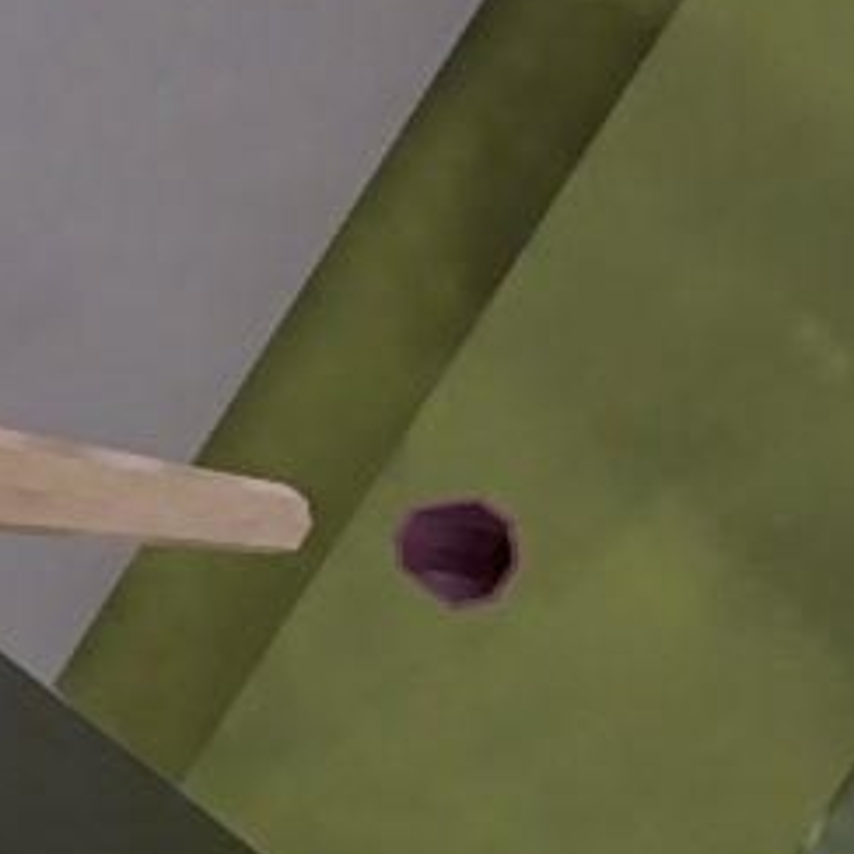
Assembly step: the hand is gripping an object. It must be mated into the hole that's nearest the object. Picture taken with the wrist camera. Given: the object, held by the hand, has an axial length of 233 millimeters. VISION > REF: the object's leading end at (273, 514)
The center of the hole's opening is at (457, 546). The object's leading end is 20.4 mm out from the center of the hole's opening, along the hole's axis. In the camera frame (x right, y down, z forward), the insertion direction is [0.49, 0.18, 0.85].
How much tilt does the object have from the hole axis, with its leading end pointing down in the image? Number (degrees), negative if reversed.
-1.4
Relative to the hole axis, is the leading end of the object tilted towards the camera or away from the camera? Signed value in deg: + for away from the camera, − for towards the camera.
4.3
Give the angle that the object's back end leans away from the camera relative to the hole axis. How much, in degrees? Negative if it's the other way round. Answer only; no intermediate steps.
-4.3
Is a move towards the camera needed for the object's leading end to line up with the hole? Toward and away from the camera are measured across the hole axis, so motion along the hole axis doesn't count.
yes
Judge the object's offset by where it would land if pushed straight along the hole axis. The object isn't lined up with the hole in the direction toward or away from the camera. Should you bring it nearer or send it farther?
Nearer
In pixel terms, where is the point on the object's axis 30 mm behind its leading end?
(80, 487)
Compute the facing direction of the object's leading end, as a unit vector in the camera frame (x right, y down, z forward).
[0.43, 0.14, 0.89]
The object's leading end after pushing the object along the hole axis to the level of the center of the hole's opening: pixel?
(392, 539)
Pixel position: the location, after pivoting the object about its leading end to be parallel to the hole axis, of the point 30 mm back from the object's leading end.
(48, 467)
